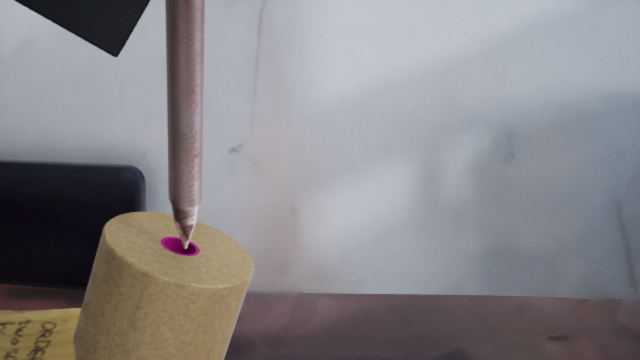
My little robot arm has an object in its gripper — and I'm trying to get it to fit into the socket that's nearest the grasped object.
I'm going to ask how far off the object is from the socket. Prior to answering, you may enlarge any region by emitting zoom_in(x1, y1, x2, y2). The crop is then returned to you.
zoom_in(120, 160, 260, 300)
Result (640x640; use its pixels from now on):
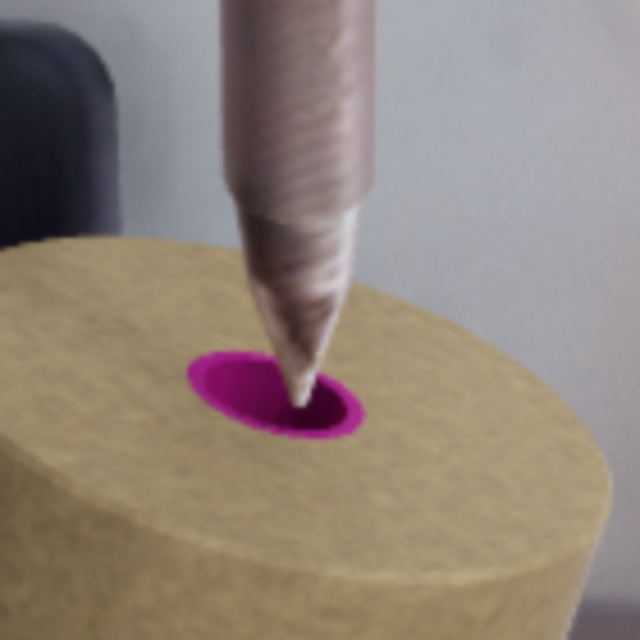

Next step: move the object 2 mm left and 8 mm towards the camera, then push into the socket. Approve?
Not yet. That move goes the wrong way. Swing the object's back end 12° right and 21° away from the camera, pivoting on its leading end. Move the object 2 mm left and 8 mm away from the camera. Then push it straight in.

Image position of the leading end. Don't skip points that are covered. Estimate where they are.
[299, 402]

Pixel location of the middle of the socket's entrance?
[275, 394]

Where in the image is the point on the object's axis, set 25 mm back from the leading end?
[299, 121]

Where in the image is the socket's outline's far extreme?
[284, 365]

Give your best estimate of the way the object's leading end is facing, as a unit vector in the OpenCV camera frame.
[-0.10, 0.77, 0.64]

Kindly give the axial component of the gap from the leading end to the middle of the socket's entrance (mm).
3 mm

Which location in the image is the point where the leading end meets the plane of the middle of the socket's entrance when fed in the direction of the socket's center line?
[285, 446]

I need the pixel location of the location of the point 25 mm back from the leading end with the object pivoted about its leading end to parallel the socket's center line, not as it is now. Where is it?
[401, 69]

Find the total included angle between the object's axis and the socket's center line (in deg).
24°
